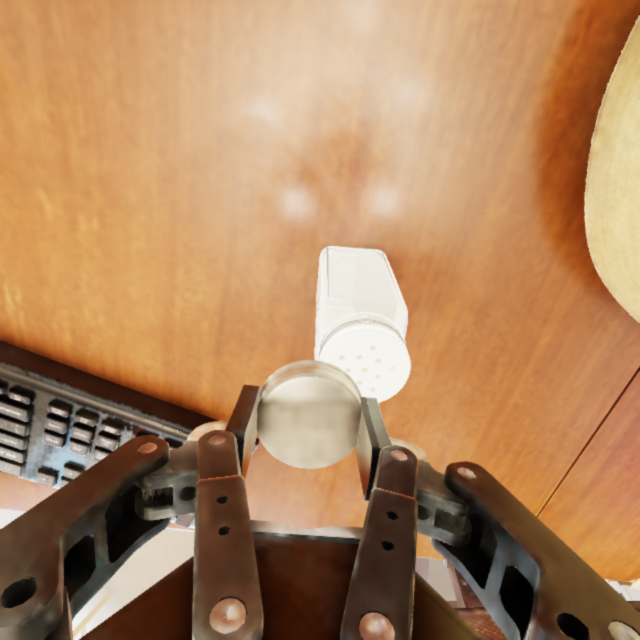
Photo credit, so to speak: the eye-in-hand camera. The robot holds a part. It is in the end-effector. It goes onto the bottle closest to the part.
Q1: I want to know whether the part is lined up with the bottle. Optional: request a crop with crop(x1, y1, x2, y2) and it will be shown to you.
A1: crop(140, 220, 500, 580)
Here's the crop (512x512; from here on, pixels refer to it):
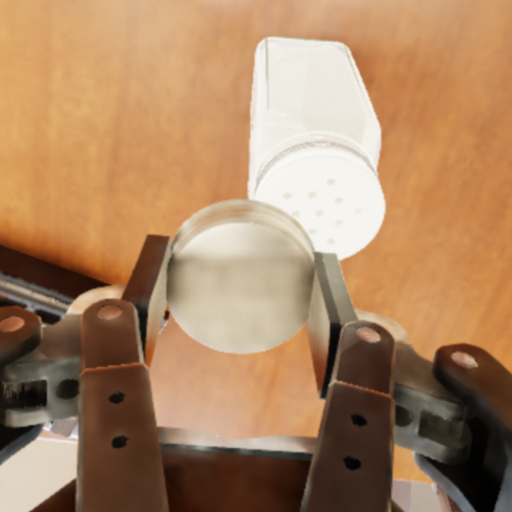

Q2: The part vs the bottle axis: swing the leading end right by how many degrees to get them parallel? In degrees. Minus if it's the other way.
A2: +1

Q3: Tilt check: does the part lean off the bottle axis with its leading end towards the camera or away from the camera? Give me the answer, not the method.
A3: away

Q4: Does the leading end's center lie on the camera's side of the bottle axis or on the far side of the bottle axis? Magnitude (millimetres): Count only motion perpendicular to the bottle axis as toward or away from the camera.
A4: 10.8 mm to the far side
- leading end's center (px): [242, 268]
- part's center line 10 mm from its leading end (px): [241, 285]
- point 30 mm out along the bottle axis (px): [330, 282]
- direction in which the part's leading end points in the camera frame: [0.00, -0.28, 0.96]
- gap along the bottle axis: 10.7 mm
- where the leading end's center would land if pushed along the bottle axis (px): [243, 245]
